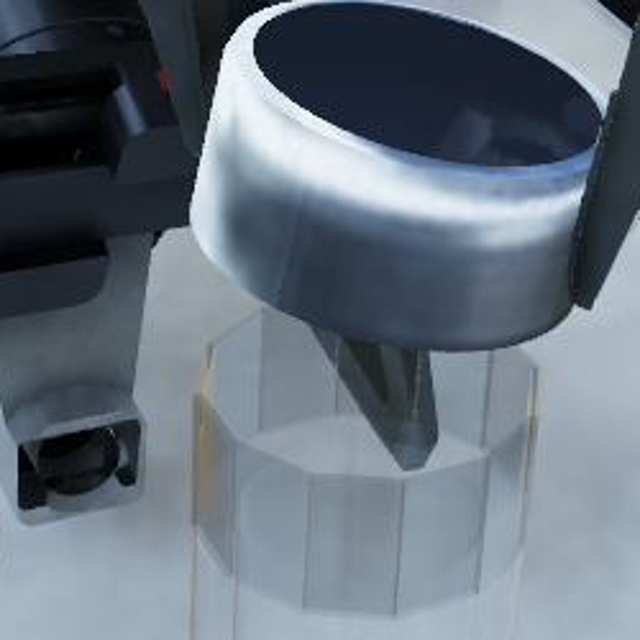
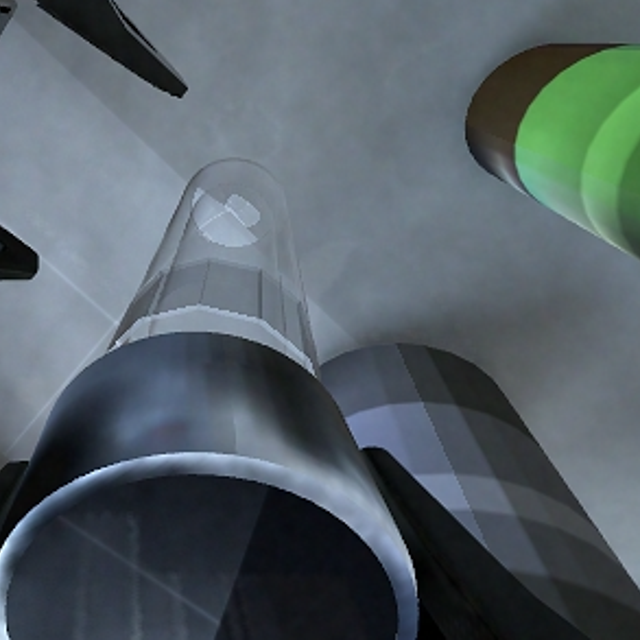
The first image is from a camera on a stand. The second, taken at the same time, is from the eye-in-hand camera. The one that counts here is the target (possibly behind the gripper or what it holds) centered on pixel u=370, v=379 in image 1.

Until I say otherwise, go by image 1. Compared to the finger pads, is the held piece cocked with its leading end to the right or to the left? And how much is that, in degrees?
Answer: 1° right
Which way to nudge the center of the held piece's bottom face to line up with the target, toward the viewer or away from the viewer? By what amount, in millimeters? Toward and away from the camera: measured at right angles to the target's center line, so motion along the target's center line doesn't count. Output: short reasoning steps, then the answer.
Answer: Image 1: leading end at [388, 243], target at [370, 379]
Image 2: leading end at [194, 471], target at [207, 404]
Let g be the gap along the axis, d the offset away from image 1's camera, and s the offset to the right in image 1
s ≈ 1.5 mm
In image 1 it looks 23.0 mm out along the axis: 0.83 g + 0.55 d = 23.0
In image 2 it looks 13.5 mm out along the axis: 0.67 g - 0.66 d - 0.35 s = 13.5
Solving: g = 25.0 mm, d = 4.1 mm
So: 4.1 mm toward
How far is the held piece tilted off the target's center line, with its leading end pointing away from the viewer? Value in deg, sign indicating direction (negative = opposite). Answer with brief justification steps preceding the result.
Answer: If it were straight, the held piece would be seen about 60° from end-on
It's seen about 62° from end-on
Its back end leans 62 - 60 = 2° away from the viewer, so its leading end points toward the viewer
So: -2
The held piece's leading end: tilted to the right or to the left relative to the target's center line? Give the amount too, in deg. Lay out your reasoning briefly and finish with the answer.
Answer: Leading end at [388, 243]
30 mm back along its center line: [429, 85]
If it were straight, that would be at [399, 82]
The difference has a component of 30.6 px to the right
At about 6.18 px/mm, that's 30.6 / 6.18 = 5.0 mm
Its back end leans asin(5.0 / 30) = 10° that way, so its leading end points to the left
So: 10° left
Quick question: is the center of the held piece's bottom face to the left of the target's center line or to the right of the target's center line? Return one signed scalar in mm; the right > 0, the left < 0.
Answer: +1.5
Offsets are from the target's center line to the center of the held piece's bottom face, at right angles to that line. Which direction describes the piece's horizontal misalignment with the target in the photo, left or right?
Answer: Right
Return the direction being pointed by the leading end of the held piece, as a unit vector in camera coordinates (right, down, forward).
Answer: [-0.27, 0.88, 0.38]
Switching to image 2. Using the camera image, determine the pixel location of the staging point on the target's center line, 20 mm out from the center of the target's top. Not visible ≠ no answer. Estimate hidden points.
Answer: [198, 467]
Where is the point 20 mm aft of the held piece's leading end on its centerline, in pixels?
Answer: [197, 562]
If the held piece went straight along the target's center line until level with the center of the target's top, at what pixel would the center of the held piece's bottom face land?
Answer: [206, 391]
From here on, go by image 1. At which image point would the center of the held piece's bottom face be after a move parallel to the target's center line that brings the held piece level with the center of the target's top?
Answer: [380, 367]
